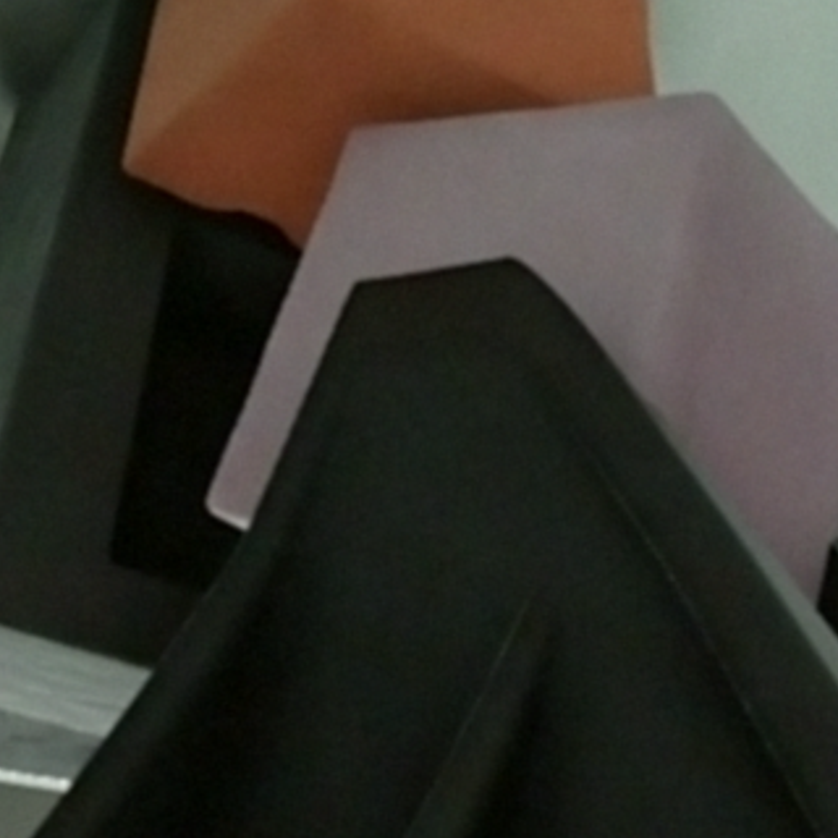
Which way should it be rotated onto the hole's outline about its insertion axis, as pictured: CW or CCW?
CCW
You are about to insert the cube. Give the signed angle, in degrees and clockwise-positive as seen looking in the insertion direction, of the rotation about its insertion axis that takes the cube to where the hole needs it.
-3°
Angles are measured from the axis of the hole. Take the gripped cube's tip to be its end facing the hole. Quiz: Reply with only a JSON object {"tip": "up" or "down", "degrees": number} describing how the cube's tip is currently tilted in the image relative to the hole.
{"tip": "up", "degrees": 26}
